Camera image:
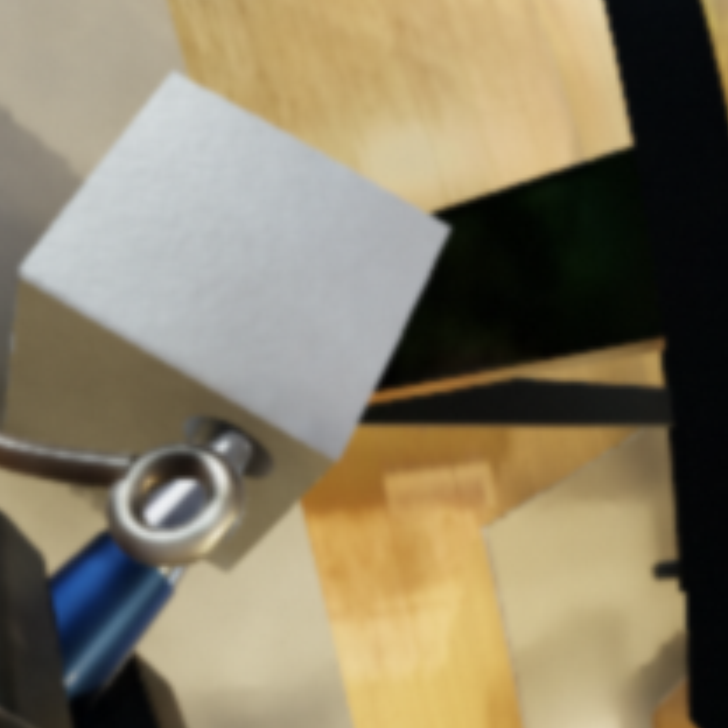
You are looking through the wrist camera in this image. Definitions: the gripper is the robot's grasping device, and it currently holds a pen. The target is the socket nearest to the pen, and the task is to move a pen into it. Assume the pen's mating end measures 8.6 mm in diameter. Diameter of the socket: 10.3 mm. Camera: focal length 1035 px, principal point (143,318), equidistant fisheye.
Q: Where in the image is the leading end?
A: (240,441)
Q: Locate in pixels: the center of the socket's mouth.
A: (228,447)
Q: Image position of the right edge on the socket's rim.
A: (273,472)
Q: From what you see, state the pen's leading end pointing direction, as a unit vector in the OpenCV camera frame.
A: [0.63, -0.67, 0.39]
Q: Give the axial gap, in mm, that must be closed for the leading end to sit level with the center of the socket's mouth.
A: 2.4 mm
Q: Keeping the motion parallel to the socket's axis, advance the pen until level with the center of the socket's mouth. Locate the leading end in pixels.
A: (252,420)
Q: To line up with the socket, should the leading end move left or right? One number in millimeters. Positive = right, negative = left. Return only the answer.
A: -0.7
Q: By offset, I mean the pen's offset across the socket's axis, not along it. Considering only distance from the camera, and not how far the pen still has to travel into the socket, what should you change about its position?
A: Move it farther from the camera
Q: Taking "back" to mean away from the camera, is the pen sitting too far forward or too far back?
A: too far forward
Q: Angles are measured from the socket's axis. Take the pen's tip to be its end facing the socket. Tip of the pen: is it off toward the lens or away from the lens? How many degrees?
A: Toward the lens, 3°
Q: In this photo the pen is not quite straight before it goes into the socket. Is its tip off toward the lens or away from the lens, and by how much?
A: Toward the lens, 3°
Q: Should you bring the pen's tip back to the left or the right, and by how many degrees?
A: The left, 10°
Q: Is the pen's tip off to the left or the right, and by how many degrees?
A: The right, 10°
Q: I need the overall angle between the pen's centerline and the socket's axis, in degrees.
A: 10
